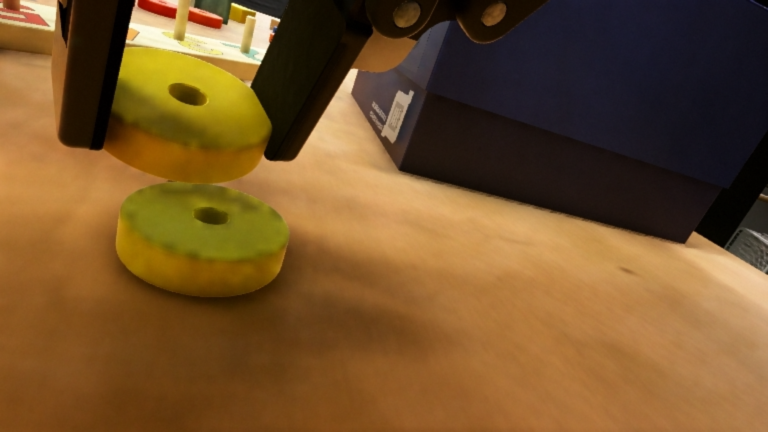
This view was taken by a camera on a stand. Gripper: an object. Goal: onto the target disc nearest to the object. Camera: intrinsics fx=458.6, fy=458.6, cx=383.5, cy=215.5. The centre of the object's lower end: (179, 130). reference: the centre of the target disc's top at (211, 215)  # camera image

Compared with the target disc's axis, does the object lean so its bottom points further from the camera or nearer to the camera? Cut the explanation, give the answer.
further
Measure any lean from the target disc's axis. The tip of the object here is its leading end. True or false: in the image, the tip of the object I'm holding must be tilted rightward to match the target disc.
True
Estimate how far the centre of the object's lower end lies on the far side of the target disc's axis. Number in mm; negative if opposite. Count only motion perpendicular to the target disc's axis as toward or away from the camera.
8.2
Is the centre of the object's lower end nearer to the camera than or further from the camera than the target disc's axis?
further
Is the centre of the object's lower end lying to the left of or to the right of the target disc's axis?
left
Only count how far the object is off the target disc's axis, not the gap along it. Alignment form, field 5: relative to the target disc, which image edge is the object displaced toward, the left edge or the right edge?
Left edge
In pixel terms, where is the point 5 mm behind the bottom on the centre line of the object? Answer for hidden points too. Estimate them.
(184, 111)
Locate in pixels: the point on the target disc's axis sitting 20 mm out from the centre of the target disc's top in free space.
(228, 131)
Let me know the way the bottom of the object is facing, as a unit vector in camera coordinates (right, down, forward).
[-0.45, 0.71, 0.54]
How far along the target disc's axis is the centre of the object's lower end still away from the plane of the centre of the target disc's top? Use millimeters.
15.2 mm
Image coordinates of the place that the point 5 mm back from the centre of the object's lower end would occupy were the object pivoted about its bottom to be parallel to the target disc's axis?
(182, 108)
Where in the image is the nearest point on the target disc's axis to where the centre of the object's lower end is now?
(224, 153)
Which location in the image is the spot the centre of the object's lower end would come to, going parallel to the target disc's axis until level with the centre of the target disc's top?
(169, 191)
